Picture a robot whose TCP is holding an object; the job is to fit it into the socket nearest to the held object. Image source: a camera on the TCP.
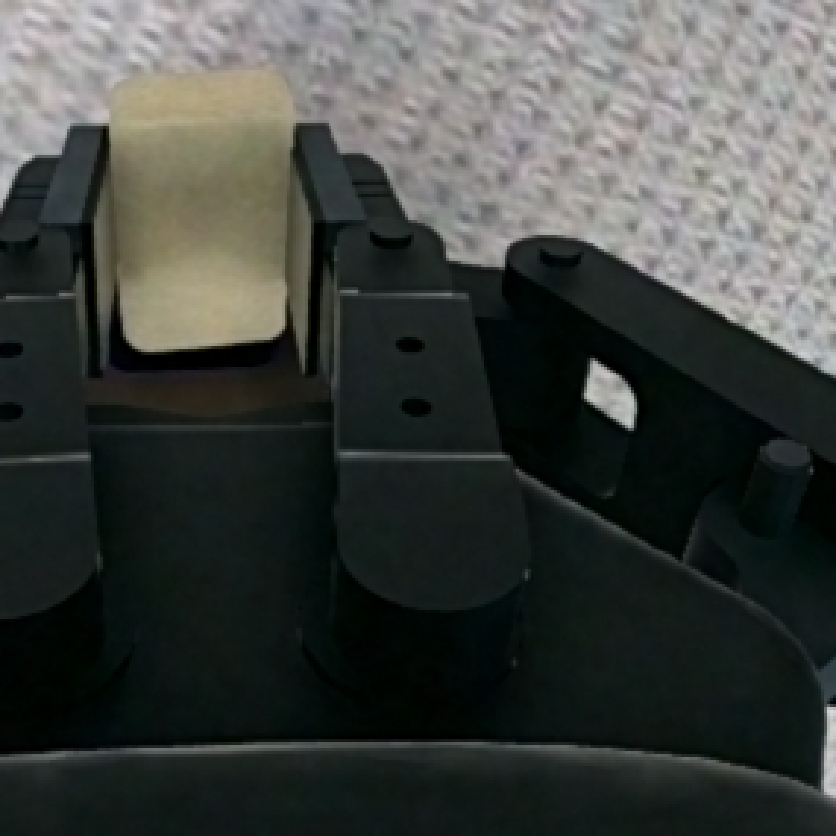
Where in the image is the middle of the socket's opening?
[191, 330]
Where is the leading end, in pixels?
[201, 319]
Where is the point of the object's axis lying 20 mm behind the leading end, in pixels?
[201, 219]
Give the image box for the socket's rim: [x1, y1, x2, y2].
[104, 291, 279, 371]
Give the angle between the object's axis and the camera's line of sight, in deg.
48°
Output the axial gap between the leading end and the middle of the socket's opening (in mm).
2 mm
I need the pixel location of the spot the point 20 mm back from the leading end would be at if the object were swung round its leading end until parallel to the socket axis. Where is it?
[200, 222]
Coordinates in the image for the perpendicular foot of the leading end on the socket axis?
[191, 319]
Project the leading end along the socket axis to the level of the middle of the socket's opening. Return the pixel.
[201, 329]
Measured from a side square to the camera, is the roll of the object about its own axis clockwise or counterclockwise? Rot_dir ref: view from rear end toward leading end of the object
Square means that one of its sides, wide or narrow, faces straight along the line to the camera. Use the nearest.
Counterclockwise
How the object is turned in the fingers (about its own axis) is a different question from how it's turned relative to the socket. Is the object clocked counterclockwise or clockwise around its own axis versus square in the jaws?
Counterclockwise
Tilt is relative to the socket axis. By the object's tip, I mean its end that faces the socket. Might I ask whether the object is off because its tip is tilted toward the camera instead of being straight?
Yes
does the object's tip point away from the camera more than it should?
no
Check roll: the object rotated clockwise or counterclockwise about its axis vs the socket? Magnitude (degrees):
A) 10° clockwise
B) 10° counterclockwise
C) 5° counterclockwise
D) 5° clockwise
C
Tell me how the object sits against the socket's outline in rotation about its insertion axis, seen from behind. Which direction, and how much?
Counterclockwise, 5 degrees
